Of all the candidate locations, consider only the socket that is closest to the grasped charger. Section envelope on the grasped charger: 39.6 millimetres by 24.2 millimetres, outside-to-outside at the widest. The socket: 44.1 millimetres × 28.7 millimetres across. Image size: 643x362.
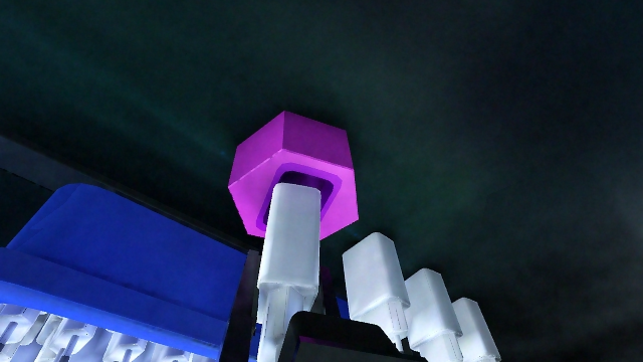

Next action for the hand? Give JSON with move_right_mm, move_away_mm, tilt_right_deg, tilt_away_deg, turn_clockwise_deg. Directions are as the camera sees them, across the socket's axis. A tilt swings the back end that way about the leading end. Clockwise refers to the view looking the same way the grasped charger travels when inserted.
{"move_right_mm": 2.0, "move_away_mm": 0.1, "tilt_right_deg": 4, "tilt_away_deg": -3, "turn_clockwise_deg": 10}
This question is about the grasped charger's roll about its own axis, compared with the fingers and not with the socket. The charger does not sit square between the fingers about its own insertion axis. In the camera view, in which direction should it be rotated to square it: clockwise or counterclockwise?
Clockwise
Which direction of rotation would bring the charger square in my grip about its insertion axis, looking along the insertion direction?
Clockwise
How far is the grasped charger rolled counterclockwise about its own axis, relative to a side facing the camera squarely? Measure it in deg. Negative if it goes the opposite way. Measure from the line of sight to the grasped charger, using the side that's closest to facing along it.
-5
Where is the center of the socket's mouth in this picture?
(296, 204)
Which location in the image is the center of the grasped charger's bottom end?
(293, 209)
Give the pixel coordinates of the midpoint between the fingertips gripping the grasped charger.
(284, 273)
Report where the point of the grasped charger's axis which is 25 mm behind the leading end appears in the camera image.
(289, 248)
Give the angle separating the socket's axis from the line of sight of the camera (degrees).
45
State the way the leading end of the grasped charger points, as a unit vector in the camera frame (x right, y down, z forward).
[0.02, -0.69, 0.72]
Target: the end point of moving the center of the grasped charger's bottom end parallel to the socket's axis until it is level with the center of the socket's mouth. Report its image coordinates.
(293, 204)
